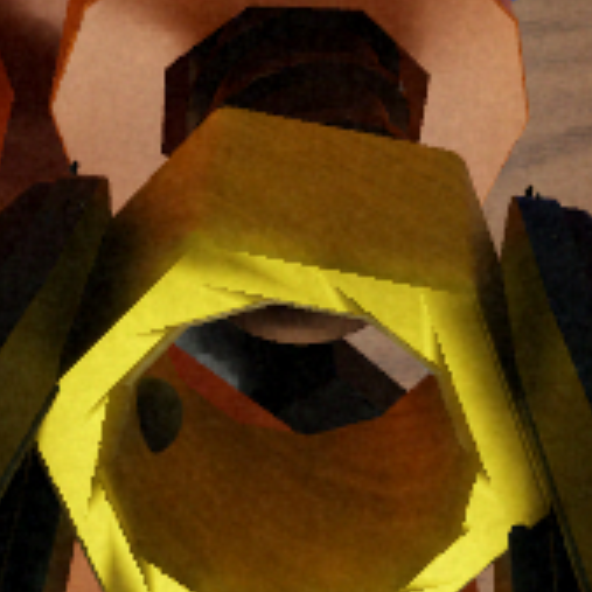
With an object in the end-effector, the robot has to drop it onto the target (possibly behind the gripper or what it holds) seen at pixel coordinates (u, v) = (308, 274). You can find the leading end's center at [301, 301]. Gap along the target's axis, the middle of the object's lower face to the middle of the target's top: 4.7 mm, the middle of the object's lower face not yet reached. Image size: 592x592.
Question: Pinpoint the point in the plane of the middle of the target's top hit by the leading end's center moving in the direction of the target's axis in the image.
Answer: [297, 252]
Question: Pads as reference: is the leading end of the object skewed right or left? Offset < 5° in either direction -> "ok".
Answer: ok
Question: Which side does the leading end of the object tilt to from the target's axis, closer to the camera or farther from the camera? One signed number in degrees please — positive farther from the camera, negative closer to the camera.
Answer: 12.3
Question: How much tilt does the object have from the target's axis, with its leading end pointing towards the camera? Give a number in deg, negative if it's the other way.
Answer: -12.3
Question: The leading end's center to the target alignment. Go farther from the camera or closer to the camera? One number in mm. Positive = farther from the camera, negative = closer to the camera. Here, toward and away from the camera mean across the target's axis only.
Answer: 2.4
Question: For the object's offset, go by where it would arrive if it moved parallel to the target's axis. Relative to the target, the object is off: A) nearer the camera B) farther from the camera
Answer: A
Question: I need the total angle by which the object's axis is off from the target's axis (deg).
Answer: 13.4°
